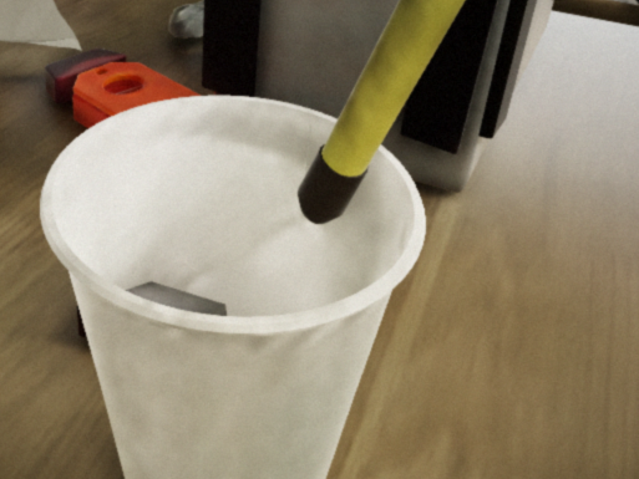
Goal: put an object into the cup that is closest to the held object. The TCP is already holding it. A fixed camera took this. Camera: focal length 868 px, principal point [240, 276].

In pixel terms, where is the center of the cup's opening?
[231, 191]
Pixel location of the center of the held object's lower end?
[316, 210]
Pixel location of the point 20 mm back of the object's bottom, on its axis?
[357, 135]
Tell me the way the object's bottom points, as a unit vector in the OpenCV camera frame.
[-0.36, 0.71, 0.61]
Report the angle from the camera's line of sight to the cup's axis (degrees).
57.6
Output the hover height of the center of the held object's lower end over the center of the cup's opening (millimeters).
1.8
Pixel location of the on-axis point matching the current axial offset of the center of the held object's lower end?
[232, 184]
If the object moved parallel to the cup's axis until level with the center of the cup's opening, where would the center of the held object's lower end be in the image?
[315, 217]
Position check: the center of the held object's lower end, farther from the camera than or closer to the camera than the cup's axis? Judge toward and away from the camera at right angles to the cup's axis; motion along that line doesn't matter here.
Closer
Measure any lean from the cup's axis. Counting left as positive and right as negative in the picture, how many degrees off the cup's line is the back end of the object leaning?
-18.3°
